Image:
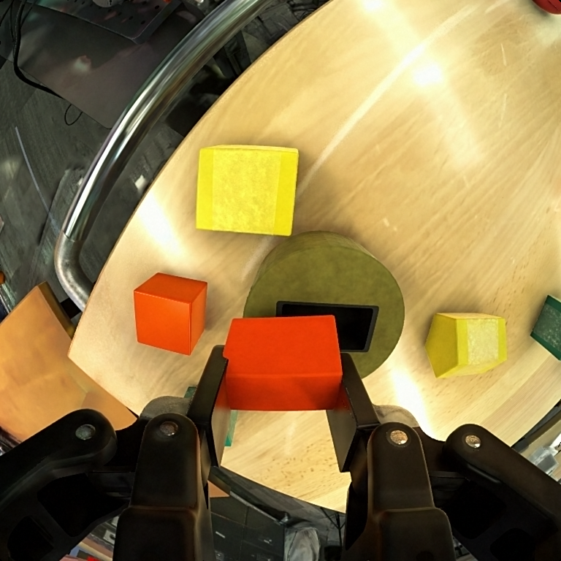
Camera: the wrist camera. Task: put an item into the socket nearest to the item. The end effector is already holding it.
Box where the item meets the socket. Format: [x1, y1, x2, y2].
[150, 220, 420, 490]
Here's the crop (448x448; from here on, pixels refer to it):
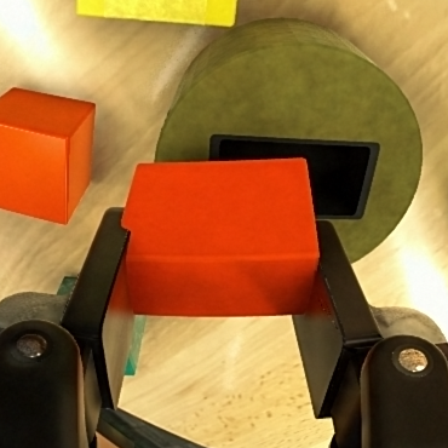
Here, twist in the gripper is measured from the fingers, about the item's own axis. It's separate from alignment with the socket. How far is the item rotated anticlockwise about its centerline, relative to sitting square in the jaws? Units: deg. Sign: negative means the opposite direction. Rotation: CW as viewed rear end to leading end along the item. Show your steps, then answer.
Across its leading end, its midline runs from (144, 189) to (304, 184)
Square in the fingers, that would run from (142, 181) to (302, 192)
So it's rolled about 9° anticlockwise
Final answer: 9
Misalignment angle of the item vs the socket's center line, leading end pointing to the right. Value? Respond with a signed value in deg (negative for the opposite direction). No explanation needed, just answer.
3
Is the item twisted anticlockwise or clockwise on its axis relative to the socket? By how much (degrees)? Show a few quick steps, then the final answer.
Across its leading end, its midline runs from (144, 189) to (304, 184)
Matched to the socket, that would run from (142, 182) to (303, 191)
So it's rolled about 7° anticlockwise
Final answer: anticlockwise, 7°
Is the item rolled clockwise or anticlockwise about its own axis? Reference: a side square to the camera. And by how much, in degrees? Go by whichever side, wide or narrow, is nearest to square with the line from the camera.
anticlockwise, 6°
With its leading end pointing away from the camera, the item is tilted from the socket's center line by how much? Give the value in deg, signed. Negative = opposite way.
-17
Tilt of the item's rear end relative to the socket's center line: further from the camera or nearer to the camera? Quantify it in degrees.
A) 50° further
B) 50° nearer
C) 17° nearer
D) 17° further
D
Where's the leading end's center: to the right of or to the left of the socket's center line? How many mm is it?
left, 16.9 mm
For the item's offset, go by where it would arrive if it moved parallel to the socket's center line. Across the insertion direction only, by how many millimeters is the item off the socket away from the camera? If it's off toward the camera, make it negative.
-6.6 mm
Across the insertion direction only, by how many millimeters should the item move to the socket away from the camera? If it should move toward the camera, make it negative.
+6.6 mm
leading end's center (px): (223, 188)
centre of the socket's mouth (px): (292, 180)
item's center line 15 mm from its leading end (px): (220, 241)
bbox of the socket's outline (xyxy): [215, 139, 371, 215]
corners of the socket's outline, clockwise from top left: (219, 139), (371, 146), (356, 215), (215, 210)
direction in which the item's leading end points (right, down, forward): [0.04, -0.59, 0.80]
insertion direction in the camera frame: [0.04, -0.33, 0.94]
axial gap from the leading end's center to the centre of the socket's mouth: 11.6 mm
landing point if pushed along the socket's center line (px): (224, 164)
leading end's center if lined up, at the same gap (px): (298, 204)
